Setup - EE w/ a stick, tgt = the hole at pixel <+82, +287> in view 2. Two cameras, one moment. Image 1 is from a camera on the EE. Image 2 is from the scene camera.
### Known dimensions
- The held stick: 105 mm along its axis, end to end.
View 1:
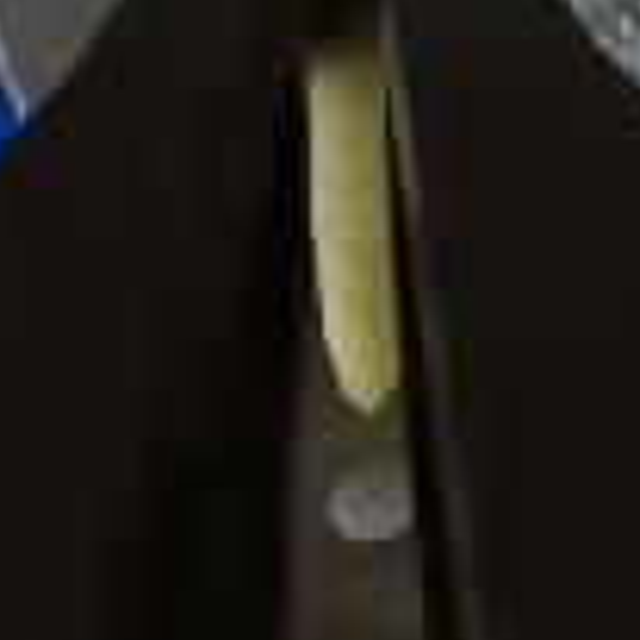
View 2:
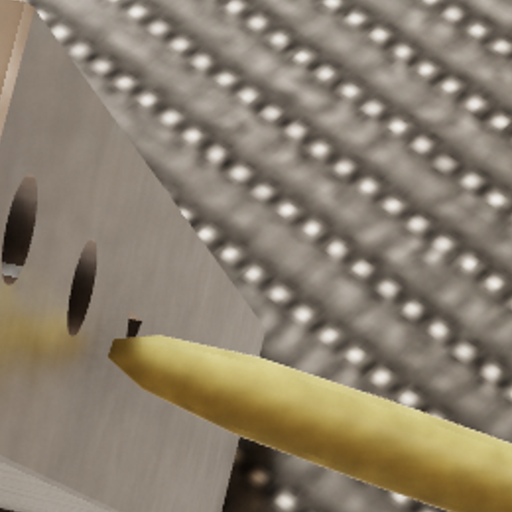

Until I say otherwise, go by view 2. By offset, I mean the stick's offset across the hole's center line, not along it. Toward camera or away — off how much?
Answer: 6.5 mm away from the camera.
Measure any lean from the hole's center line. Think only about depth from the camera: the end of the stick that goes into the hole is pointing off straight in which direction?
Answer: Toward the camera
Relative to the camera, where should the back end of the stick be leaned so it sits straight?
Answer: Toward the camera
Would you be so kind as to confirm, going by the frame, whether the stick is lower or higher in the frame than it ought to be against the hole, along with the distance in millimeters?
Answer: Lower, 3.8 mm
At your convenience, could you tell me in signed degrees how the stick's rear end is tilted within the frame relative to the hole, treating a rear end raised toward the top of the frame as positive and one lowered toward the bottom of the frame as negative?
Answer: -7°
